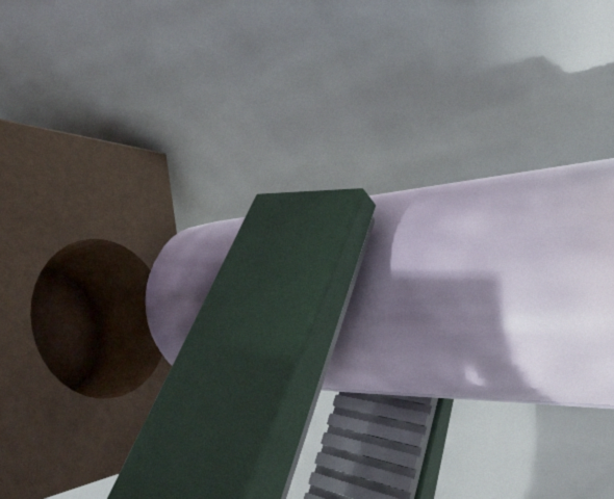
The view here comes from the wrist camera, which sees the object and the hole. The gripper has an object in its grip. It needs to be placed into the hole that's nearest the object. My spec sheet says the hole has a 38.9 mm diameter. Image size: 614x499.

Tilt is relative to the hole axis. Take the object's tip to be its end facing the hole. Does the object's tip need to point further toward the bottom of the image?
Yes

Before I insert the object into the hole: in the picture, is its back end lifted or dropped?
Dropped

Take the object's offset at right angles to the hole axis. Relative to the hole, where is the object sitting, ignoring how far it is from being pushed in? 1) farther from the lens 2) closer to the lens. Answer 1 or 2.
1
